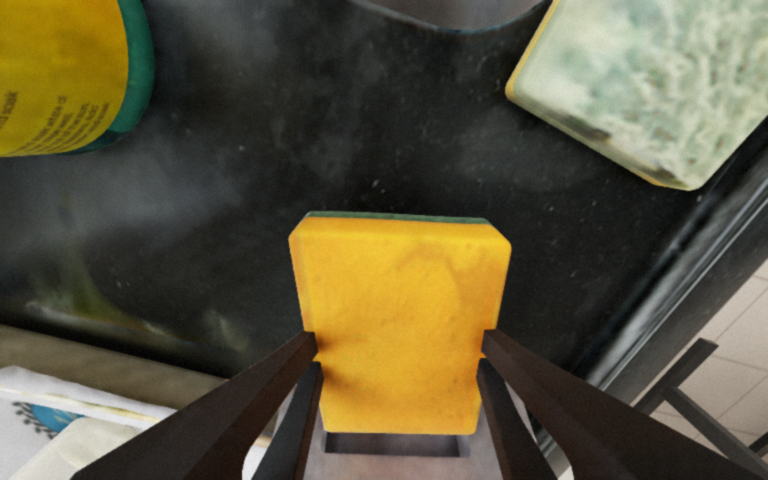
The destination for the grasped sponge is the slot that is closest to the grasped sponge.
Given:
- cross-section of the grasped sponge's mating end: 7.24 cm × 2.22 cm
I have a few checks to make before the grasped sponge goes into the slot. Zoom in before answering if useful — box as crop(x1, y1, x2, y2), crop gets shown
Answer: crop(230, 120, 580, 470)
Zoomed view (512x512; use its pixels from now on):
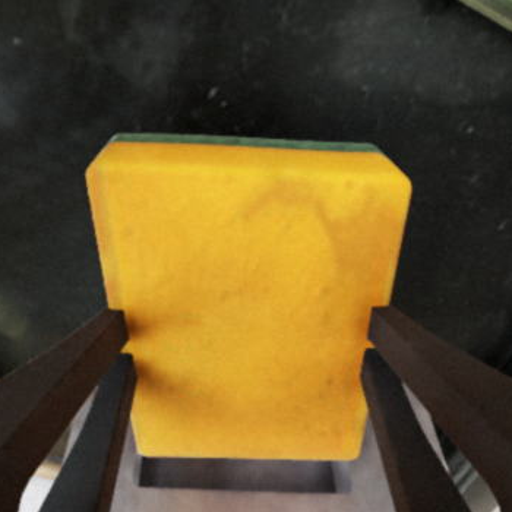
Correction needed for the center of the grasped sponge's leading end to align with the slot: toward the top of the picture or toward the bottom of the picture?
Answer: Down
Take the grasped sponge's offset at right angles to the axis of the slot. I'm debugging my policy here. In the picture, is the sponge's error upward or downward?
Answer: Upward
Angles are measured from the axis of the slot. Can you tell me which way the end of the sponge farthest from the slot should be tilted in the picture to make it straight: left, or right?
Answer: Right
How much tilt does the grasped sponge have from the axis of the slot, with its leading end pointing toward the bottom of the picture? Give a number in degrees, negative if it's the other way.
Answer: 16.0
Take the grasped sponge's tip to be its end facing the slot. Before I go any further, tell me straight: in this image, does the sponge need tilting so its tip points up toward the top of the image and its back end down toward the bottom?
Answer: Yes
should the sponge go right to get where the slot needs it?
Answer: no
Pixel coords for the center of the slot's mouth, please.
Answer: (242, 447)
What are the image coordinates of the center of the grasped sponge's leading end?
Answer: (246, 427)
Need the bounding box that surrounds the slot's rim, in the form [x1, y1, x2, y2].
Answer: [129, 405, 353, 494]
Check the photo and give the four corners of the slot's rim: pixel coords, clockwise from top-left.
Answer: (142, 405), (338, 413), (353, 494), (129, 487)
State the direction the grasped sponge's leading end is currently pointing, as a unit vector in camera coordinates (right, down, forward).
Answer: [0.01, 0.90, 0.43]
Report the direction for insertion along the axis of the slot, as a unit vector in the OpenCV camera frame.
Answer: [-0.06, 0.75, 0.66]
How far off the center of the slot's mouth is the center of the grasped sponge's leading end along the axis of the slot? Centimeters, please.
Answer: Hard to tell when looking along the axis: roughly 0.40 to 2.20 cm. A look from the side would help.
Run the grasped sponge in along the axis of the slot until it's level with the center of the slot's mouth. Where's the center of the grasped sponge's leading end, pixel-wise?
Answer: (244, 433)
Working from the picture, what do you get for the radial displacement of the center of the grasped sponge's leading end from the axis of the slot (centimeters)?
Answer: 0.44
